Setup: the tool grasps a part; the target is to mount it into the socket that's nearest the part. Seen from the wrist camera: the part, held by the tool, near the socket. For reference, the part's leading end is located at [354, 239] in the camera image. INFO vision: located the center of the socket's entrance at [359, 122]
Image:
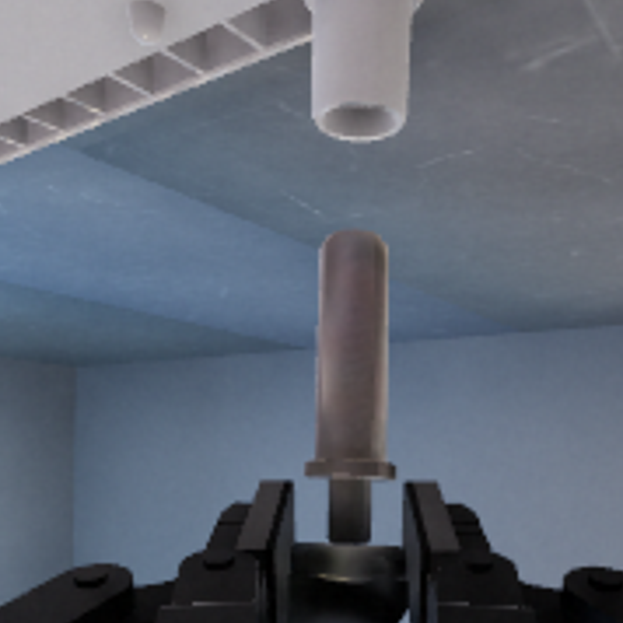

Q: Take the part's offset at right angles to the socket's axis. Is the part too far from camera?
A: No
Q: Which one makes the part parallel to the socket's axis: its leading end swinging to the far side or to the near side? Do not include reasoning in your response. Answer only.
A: Near side
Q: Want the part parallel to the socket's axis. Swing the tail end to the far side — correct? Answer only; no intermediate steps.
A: Yes
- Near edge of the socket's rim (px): [359, 105]
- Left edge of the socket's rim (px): [323, 121]
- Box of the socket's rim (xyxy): [323, 105, 394, 137]
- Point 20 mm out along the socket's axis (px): [356, 216]
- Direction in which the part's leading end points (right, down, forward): [0.04, -1.00, 0.05]
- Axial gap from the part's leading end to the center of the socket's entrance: 25.7 mm
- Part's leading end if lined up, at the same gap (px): [355, 243]
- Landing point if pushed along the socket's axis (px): [358, 116]
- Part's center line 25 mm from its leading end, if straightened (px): [351, 358]
